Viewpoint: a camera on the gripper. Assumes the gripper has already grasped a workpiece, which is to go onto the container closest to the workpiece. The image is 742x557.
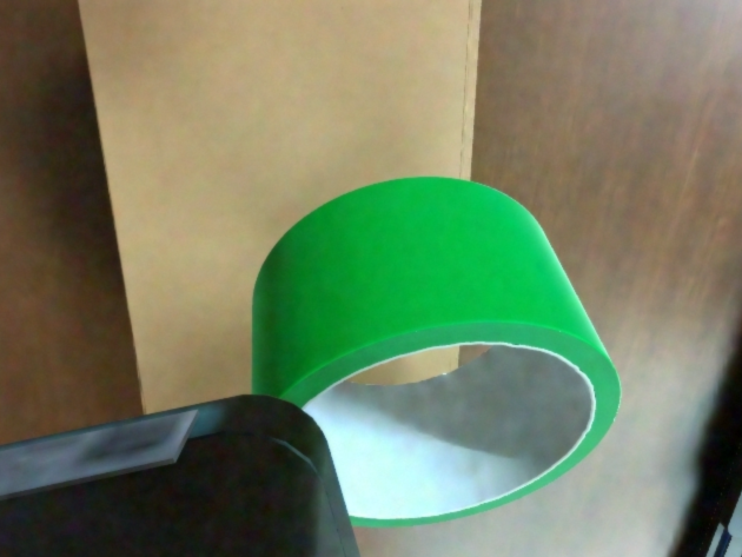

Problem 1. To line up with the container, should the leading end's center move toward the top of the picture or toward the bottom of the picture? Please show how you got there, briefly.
Leading end at [405, 307], container at [295, 245]
Gap along the axis ≈ 58.5 mm
Pushed straight on, it lands at [391, 261]
Its miss has a component of 17.4 px toward the bottom of the picture
Scale that way ≈ 2.51 px/mm
Offset = 17.4 / 2.51 = 6.9 mm
So: up
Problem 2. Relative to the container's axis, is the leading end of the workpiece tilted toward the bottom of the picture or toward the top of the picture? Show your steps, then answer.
Leading end at [405, 307]
30 mm back along its center line: [424, 386]
If it were straight, that would be at [417, 344]
The difference has a component of 48.2 px toward the bottom of the picture
At about 3.52 px/mm, that's 48.2 / 3.52 = 13.7 mm
Its tail end leans asin(13.7 / 30) = 27° that way, so its leading end points toward the top of the picture
So: up
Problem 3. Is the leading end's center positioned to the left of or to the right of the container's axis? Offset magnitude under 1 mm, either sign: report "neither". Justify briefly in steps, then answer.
Leading end at [405, 307], container at [295, 245]
Gap along the axis ≈ 58.5 mm
Pushed straight on, it lands at [391, 261]
Its miss has a component of 95.7 px right
Scale that way ≈ 2.55 px/mm
Offset = 95.7 / 2.55 = 37.5 mm
So: right
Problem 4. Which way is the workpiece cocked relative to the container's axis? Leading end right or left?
left
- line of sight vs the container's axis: 13°
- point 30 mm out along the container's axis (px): [288, 263]
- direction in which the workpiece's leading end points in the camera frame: [-0.14, -0.74, 0.65]
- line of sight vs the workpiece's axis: 47°
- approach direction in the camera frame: [-0.06, -0.36, 0.93]
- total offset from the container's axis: 38.2 mm
